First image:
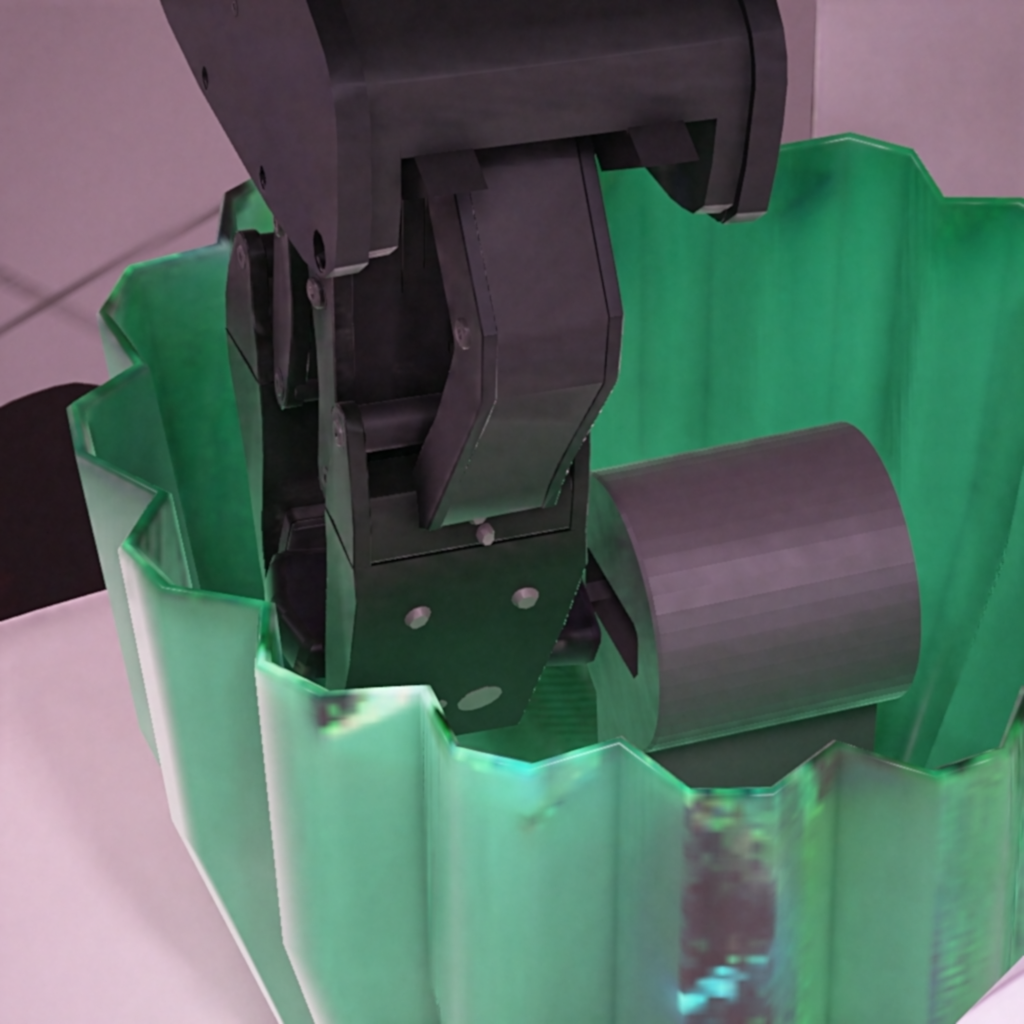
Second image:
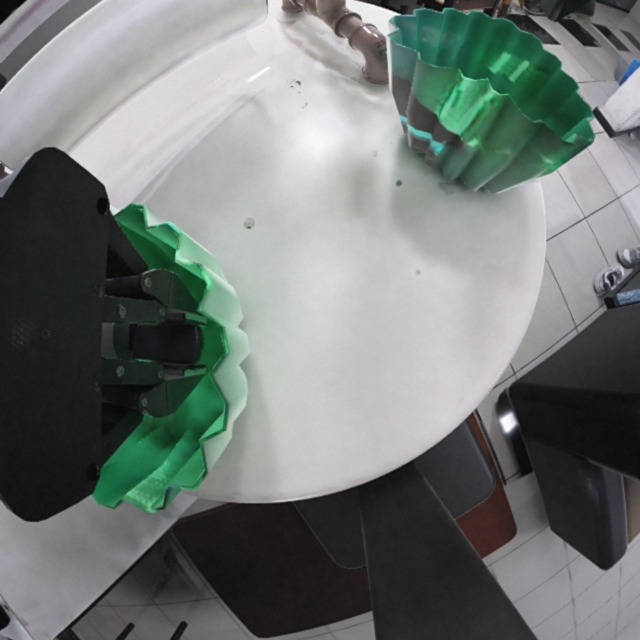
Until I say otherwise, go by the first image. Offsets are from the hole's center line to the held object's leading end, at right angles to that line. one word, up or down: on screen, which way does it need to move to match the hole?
down
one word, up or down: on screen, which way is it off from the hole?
up
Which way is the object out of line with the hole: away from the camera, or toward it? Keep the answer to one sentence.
It is out of line away from the camera.
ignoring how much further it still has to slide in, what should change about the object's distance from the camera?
make it closer
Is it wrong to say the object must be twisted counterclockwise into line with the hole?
No
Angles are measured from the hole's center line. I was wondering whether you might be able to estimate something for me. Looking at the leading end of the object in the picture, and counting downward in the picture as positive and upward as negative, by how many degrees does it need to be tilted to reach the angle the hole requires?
-8°
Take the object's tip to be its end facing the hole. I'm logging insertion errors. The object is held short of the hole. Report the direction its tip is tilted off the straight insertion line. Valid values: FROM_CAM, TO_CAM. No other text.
FROM_CAM
